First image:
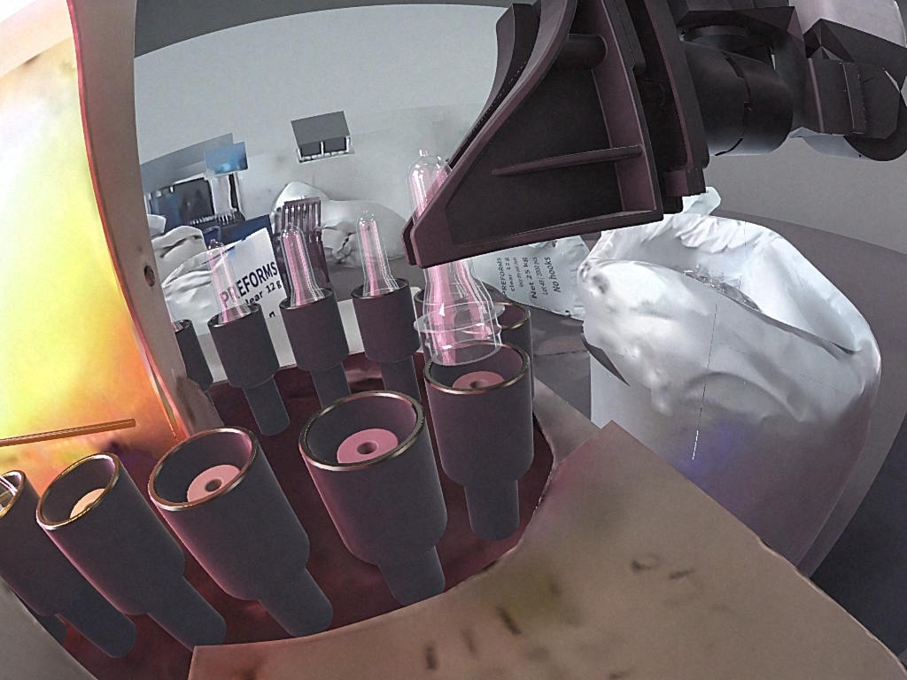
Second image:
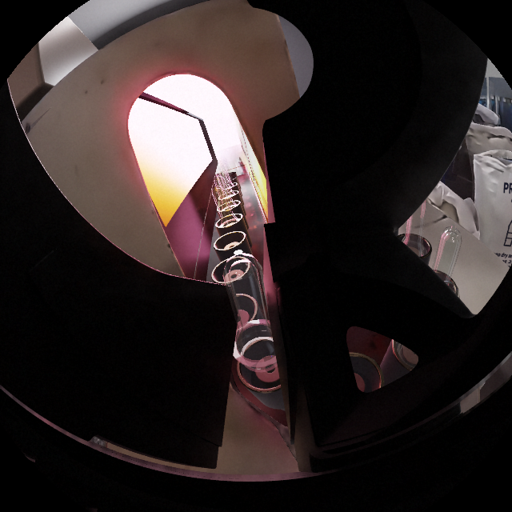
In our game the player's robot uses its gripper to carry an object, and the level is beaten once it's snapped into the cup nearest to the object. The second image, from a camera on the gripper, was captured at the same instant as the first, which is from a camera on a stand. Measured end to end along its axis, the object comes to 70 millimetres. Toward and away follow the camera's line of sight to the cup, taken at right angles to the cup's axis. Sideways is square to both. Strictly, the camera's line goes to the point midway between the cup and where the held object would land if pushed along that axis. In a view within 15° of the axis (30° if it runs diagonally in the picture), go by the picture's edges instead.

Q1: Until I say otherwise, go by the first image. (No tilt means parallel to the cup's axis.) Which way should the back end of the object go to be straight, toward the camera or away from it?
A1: Toward the camera, by 6.8°.
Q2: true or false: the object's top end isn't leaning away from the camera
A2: false
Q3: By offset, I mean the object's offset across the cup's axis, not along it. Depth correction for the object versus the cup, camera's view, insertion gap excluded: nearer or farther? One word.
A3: farther
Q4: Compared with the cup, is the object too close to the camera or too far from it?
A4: Too close
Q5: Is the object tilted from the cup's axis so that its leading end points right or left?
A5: right
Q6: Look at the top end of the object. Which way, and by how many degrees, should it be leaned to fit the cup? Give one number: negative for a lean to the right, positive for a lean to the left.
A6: -3.9°
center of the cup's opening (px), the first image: (475, 362)
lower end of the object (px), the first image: (466, 350)
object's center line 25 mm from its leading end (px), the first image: (451, 281)
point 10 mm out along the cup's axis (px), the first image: (472, 338)
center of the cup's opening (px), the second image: (266, 362)
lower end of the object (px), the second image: (261, 353)
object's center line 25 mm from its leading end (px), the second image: (255, 328)
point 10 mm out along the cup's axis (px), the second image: (262, 355)
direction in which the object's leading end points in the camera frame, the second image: [0.14, 0.83, 0.53]
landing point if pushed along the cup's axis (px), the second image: (264, 358)
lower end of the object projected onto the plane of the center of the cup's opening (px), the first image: (468, 366)
